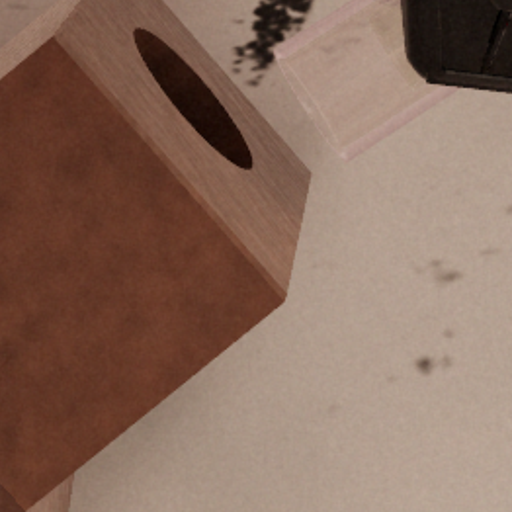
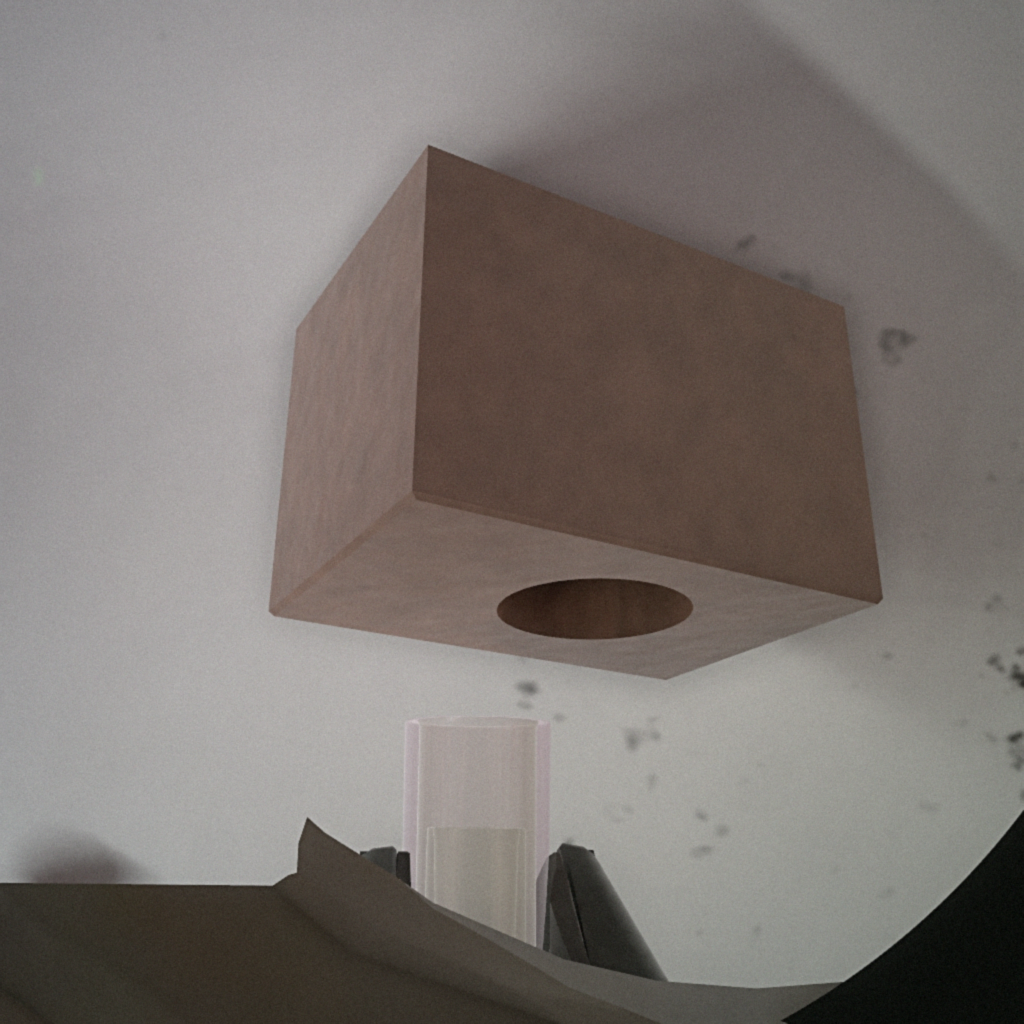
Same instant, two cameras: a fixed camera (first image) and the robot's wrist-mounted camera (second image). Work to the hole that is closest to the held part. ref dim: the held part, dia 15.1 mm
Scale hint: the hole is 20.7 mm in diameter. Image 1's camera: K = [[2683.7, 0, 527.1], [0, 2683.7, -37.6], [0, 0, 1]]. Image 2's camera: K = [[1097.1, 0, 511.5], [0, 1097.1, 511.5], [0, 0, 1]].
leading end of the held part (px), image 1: (310, 106)
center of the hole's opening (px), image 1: (193, 98)
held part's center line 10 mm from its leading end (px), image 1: (385, 57)
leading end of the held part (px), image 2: (478, 721)
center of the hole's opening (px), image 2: (594, 611)
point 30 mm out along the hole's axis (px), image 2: (601, 911)
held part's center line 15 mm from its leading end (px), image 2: (475, 873)
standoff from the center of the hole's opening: 11 mm
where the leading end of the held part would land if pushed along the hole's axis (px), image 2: (480, 616)
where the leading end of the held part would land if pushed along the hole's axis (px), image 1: (231, 169)

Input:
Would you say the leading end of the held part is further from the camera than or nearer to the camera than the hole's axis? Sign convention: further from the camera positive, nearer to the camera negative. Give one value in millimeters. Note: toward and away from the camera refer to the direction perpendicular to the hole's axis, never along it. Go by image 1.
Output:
-9

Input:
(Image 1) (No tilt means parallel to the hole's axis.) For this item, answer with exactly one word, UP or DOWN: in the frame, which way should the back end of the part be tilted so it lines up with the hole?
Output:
UP

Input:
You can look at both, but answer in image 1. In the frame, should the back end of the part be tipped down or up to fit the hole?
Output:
up

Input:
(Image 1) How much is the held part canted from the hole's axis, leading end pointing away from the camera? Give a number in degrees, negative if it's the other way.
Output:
-5

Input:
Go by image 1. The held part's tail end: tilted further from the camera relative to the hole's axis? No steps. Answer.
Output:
yes

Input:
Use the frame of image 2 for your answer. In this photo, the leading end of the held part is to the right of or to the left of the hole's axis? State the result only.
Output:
left

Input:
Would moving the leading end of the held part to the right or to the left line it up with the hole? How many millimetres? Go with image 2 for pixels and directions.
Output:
right, 12 mm
